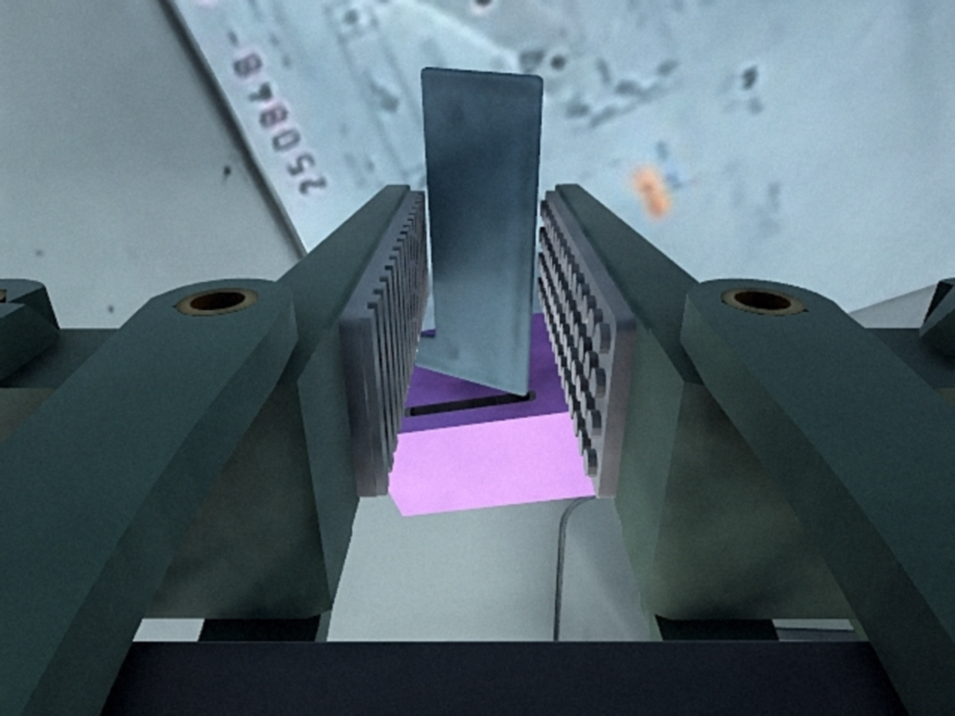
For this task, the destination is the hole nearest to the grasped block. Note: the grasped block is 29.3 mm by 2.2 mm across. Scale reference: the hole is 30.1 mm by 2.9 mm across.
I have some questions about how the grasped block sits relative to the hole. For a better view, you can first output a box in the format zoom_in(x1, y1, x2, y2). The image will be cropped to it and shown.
zoom_in(180, 10, 670, 500)
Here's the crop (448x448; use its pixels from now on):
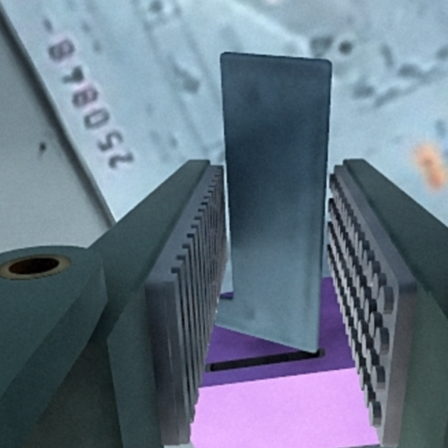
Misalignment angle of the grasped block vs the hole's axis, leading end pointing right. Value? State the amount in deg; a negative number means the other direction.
-16
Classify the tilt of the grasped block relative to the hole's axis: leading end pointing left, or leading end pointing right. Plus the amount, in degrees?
16° left
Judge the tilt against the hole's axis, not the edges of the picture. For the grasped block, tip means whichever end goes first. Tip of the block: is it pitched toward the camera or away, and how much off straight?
Toward, 10°
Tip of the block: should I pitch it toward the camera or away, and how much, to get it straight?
Away, 10°
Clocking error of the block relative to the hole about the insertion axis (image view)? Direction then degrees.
CW 25 deg
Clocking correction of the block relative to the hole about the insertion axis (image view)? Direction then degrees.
CCW 25 deg
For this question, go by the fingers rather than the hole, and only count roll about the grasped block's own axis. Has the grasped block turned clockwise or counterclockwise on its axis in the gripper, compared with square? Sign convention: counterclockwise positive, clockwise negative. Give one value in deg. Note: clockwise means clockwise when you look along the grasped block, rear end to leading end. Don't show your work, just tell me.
-25
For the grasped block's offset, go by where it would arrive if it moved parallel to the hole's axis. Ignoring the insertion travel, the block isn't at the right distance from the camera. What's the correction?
Move it farther from the camera.
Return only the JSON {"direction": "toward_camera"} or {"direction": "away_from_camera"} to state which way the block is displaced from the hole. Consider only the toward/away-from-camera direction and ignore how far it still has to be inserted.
{"direction": "toward_camera"}
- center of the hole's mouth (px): x=264, y=360
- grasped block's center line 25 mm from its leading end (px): x=266, y=248
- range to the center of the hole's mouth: 14.8 cm
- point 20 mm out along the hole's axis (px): x=247, y=309
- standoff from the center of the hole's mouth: 11 mm
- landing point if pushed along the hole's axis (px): x=272, y=364
